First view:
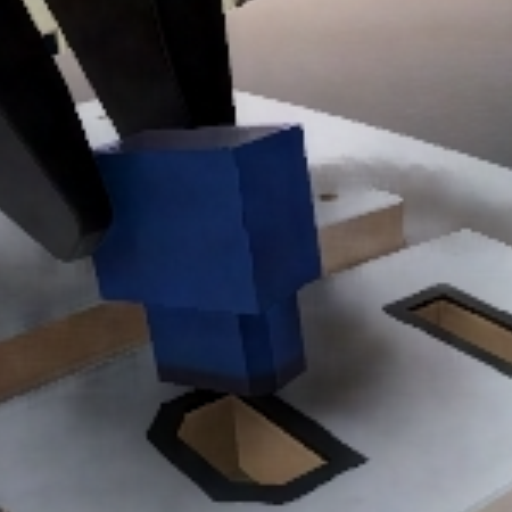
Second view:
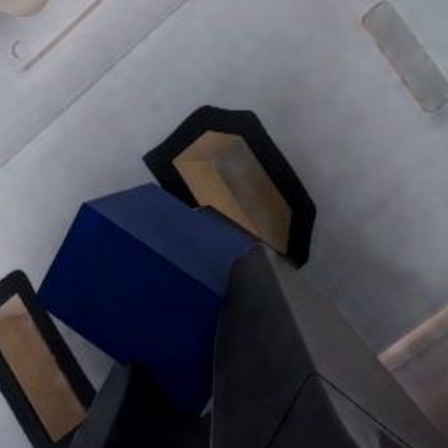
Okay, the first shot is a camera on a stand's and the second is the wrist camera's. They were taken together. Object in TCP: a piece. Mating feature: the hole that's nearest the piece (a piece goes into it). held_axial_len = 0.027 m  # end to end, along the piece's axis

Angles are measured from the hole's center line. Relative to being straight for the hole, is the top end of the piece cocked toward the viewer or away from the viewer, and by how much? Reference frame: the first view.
Away from the viewer, 7°

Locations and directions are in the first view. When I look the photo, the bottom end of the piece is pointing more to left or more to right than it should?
right

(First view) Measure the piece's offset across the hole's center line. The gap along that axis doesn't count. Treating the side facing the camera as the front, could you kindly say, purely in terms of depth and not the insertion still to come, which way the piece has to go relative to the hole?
Toward the front

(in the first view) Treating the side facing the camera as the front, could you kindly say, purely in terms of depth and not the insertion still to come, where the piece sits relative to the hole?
Behind it

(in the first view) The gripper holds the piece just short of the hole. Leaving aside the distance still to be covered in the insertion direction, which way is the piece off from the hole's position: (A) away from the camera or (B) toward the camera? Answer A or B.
A

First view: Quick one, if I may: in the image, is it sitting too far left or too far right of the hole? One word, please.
left

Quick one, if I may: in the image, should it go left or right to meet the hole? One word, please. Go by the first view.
right
